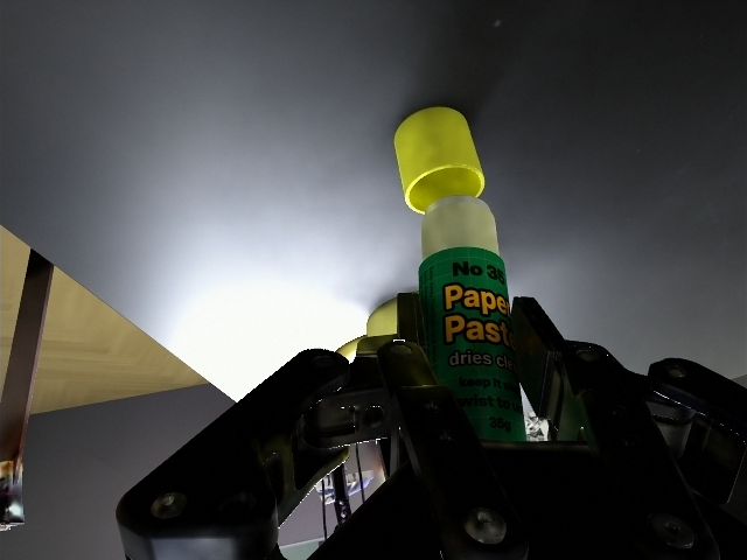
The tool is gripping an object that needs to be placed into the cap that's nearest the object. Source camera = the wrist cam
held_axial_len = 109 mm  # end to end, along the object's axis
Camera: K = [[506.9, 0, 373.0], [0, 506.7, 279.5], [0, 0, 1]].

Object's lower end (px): (456, 215)
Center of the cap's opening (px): (445, 191)
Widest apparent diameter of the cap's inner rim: 74 px
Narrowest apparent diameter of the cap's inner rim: 42 px
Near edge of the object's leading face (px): (452, 194)
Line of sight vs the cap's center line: 55°
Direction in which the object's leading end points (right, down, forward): [0.03, -0.86, 0.52]
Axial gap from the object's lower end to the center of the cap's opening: 9.6 mm
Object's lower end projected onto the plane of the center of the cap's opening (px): (451, 194)
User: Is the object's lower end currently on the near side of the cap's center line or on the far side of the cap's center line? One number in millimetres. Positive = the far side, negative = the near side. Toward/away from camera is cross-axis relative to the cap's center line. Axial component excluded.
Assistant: 3.2
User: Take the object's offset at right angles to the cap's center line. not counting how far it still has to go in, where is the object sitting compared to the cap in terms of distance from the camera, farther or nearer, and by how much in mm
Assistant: farther, 3.2 mm
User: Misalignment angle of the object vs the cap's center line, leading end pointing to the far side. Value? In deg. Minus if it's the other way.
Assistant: 6
